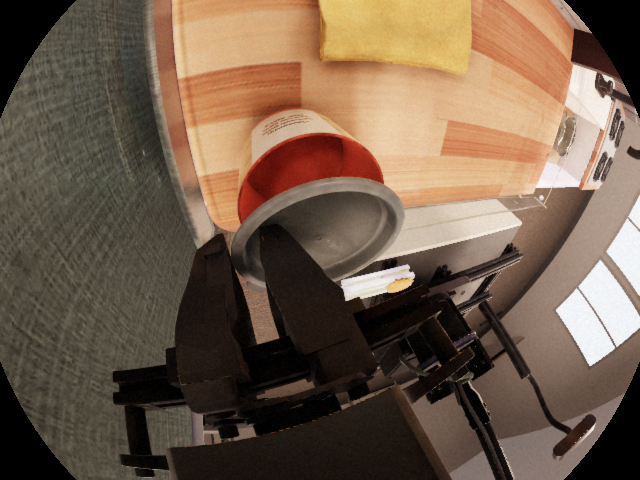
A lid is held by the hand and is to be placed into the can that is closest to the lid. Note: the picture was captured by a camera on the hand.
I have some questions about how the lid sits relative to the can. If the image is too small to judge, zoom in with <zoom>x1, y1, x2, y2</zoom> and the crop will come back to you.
<zoom>230, 120, 510, 400</zoom>
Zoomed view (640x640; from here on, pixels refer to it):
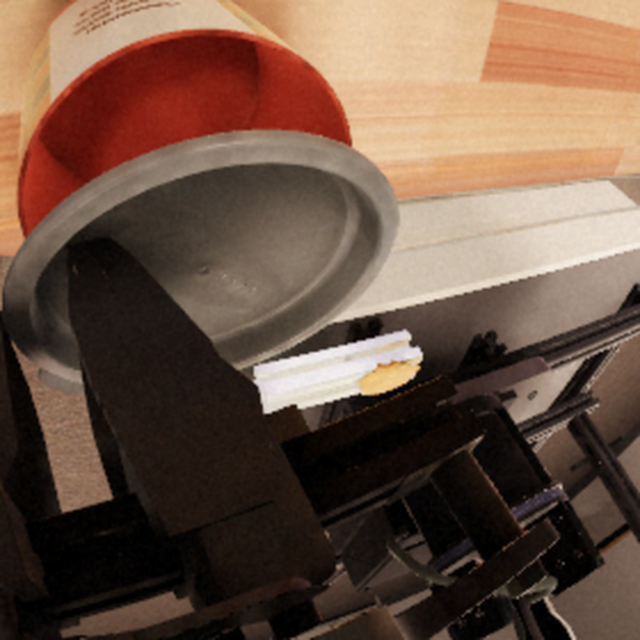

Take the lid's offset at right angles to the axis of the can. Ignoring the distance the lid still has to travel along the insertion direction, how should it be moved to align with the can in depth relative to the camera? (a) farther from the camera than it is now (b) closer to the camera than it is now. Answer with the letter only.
b

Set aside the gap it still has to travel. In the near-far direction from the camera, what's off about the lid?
It's too far from the camera.

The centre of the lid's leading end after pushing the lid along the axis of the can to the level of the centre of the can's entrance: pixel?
(184, 220)

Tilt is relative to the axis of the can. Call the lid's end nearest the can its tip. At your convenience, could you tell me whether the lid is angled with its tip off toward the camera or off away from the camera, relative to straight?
Toward

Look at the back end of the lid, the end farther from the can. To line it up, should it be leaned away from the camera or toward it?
Toward it

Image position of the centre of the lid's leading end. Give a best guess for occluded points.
(202, 265)

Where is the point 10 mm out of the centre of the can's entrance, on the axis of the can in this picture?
(209, 232)

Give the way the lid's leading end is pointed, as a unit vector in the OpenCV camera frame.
[-0.27, -0.80, 0.54]

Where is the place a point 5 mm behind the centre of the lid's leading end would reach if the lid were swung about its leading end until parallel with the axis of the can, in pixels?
(210, 285)

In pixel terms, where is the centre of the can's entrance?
(195, 199)
